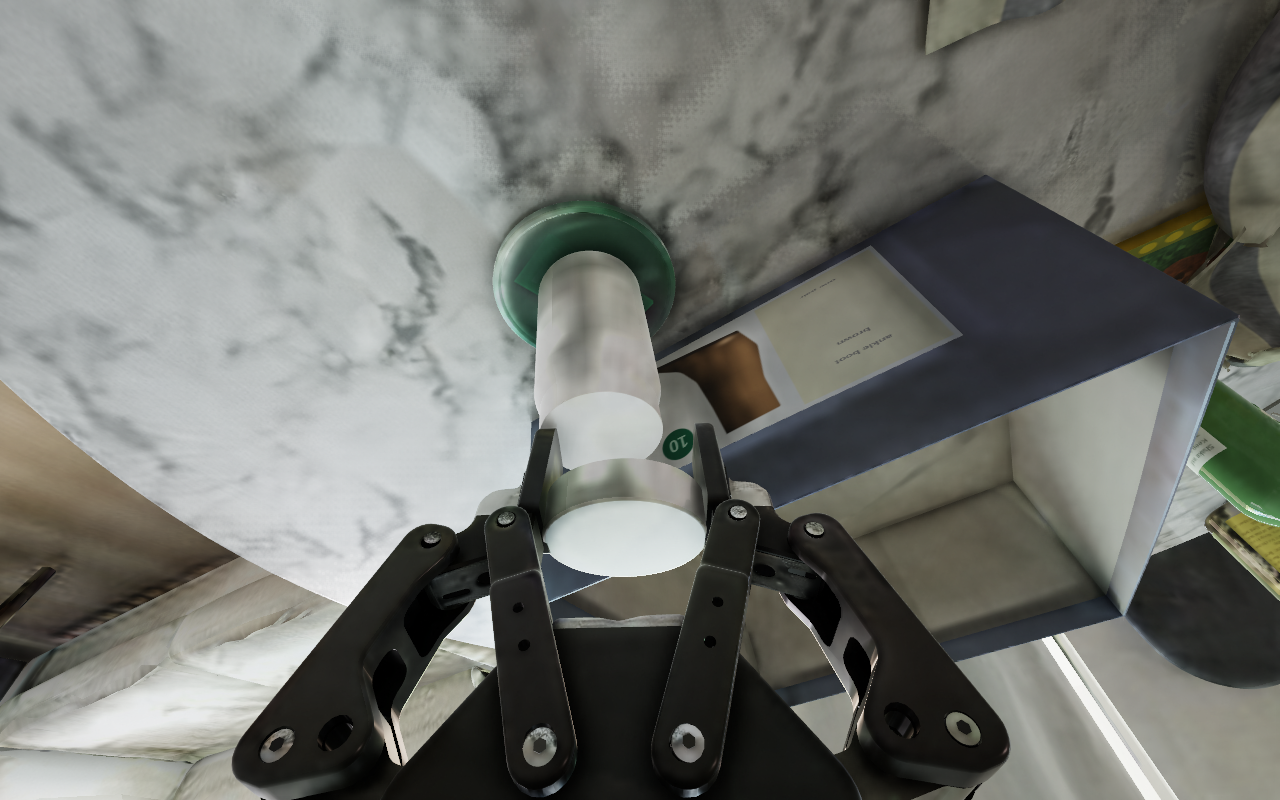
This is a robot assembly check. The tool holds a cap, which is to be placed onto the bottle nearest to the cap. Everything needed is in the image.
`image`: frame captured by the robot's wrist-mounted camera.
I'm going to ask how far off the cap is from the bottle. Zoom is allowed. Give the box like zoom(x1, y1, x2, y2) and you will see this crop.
zoom(500, 320, 760, 580)
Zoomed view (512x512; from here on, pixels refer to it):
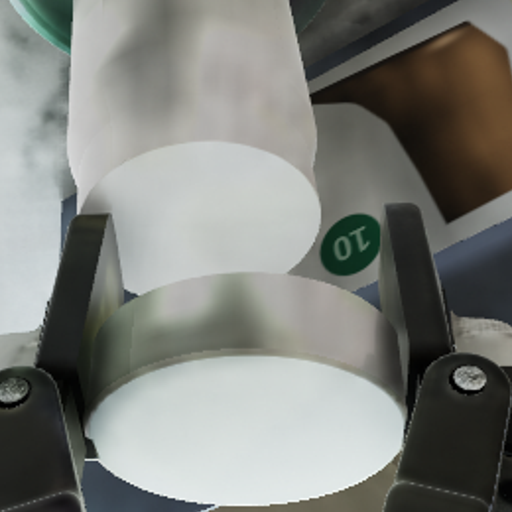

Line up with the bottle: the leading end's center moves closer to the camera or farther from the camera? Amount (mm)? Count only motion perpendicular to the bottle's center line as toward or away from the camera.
2 mm closer

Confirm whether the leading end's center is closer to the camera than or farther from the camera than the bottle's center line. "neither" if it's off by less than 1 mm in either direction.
farther

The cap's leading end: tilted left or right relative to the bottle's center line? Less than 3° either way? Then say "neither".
right

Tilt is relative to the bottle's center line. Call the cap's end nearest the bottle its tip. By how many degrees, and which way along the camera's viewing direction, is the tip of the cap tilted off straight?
2° toward the camera

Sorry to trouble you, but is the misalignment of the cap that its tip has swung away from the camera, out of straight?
No

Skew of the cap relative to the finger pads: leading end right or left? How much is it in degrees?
0°

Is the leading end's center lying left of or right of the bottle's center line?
right
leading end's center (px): (246, 362)
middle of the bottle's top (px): (201, 228)
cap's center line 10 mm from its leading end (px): (247, 419)
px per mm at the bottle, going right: 5.6
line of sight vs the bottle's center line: 49°
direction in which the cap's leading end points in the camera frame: [-0.02, -0.73, 0.68]
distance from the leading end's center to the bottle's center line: 6 mm
